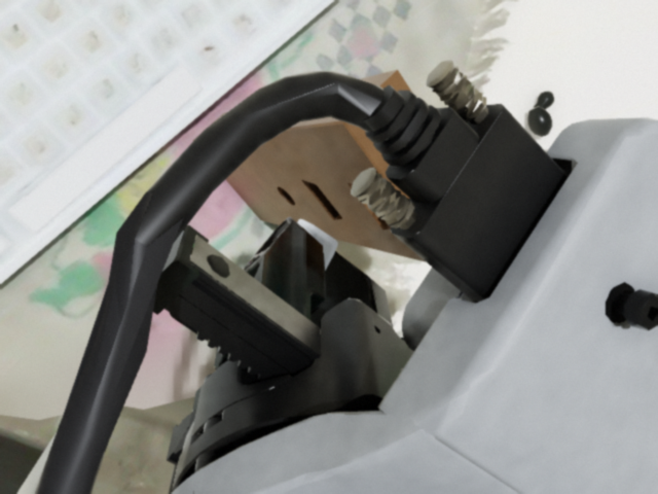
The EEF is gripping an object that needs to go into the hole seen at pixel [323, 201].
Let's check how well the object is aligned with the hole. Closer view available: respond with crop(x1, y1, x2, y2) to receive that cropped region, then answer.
crop(280, 140, 430, 290)
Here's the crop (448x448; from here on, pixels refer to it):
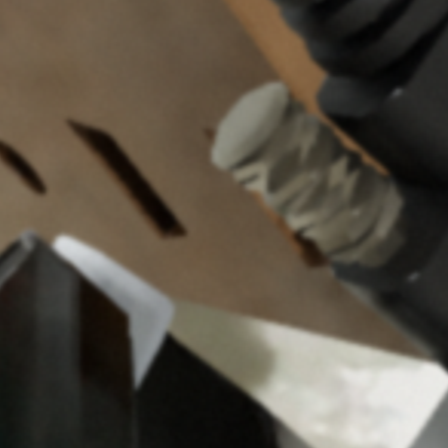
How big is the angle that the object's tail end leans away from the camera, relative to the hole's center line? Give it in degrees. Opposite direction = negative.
-3.1
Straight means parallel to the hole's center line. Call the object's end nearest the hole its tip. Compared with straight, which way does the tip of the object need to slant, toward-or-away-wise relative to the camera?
Toward the camera
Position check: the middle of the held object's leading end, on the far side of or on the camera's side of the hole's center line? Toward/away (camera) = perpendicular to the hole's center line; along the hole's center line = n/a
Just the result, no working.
camera's side
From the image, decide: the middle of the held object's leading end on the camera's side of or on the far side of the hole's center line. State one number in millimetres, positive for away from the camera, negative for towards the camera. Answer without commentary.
-13
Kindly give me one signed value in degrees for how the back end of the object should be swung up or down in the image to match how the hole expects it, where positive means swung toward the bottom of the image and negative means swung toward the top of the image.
-18.7°
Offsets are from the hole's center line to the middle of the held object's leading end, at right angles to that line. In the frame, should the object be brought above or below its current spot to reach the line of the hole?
Above
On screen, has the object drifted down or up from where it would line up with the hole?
Down
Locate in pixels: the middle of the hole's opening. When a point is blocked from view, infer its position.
(131, 182)
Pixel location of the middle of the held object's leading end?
(127, 266)
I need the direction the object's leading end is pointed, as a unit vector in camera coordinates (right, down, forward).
[0.41, -0.87, 0.26]
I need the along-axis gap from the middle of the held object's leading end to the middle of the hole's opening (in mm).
11 mm
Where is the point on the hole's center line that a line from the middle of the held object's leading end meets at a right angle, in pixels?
(67, 244)
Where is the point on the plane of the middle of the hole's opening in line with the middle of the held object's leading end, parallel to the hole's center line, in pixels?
(193, 200)
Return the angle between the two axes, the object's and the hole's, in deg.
19.0 deg
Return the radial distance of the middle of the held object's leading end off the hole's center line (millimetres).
14 mm
